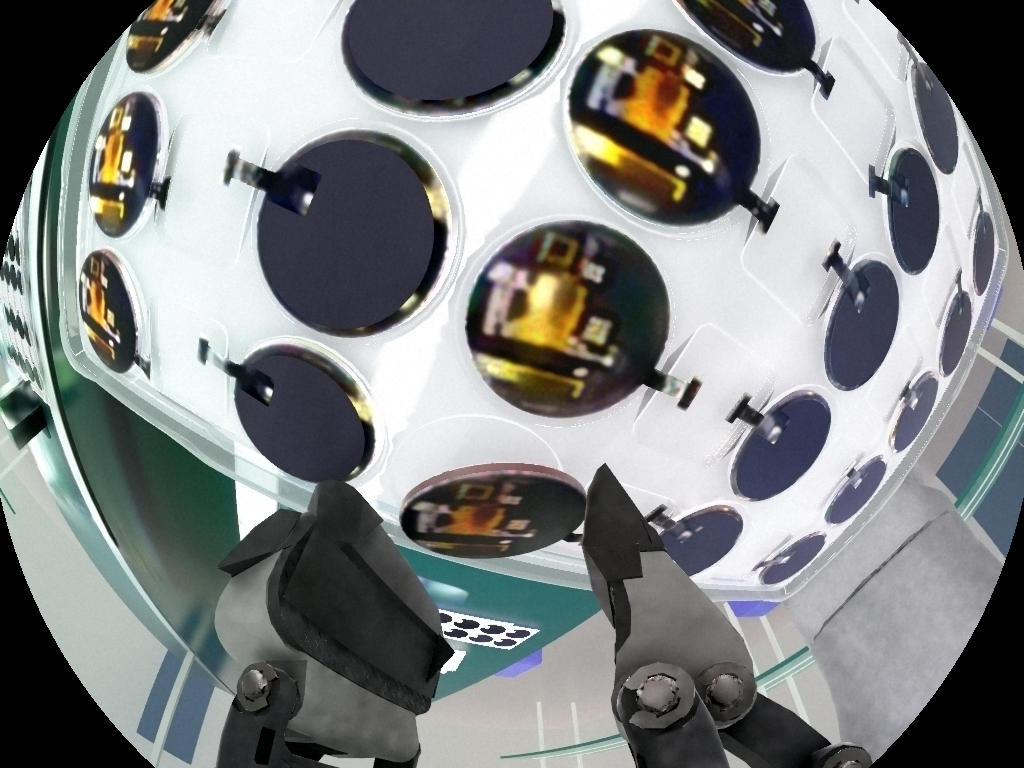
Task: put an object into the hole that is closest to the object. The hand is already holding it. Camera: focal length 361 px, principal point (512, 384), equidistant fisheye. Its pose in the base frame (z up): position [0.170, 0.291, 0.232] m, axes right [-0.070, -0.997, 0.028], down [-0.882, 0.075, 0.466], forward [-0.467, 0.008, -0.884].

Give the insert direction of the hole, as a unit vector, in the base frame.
[0.00, 0.00, -1.00]

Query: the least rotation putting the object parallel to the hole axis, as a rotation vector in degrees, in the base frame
[-4, 14, 0]

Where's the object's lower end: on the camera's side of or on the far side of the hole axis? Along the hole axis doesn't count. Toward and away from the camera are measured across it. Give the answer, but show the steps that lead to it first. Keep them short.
Leading end at (494, 514), hole at (475, 490)
Gap along the axis ≈ 12.2 mm
Pushed straight in, it lands at (494, 481)
Its miss has a component of 10.3 px towards the camera
Scale that way ≈ 2.6 px/mm
Offset = 10.3 / 2.6 = 4.0 mm
Final answer: camera's side

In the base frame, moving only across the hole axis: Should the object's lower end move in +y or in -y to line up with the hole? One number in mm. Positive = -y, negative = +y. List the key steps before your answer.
Move right ≈ -5.0 mm, along [-0.15, -0.99, 0.00]
Move away from the camera ≈ 4.0 mm, along [-0.99, 0.15, 0.00]
y: -5.0 × -0.99 + 4.0 × 0.15 = 5.6 mm
Final answer: -5.6

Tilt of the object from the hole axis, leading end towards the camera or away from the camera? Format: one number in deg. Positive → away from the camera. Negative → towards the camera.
-14

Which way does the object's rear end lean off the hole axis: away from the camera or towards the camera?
away

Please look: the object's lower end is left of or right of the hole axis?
right

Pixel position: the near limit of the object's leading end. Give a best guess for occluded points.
(502, 460)

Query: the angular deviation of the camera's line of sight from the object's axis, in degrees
63

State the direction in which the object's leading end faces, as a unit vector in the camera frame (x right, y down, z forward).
[-0.12, -0.66, 0.74]

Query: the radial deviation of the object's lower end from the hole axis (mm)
6.4
